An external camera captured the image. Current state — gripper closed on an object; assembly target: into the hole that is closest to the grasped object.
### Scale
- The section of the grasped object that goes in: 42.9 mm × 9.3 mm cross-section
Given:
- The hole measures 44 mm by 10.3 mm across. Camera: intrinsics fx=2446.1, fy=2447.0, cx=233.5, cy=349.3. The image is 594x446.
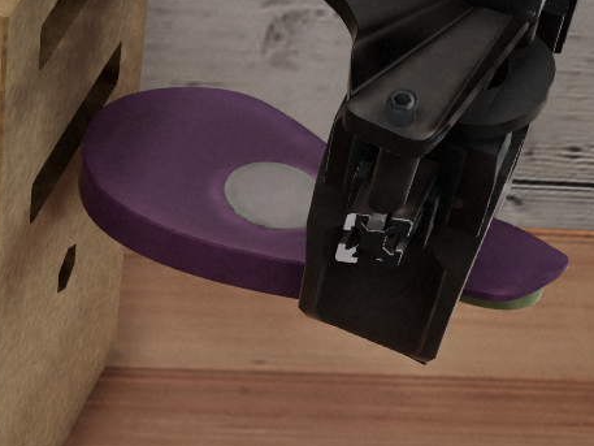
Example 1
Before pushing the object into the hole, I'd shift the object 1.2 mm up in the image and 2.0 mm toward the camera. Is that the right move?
Not yet. Turn the object 2° counterclockwise, as seen from its rear end. Then make that move, and slide it straight in.
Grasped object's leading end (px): (86,140)
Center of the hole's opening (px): (77,130)
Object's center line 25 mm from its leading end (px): (218,180)
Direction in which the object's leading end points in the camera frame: [-0.95, -0.30, 0.14]
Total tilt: 1°
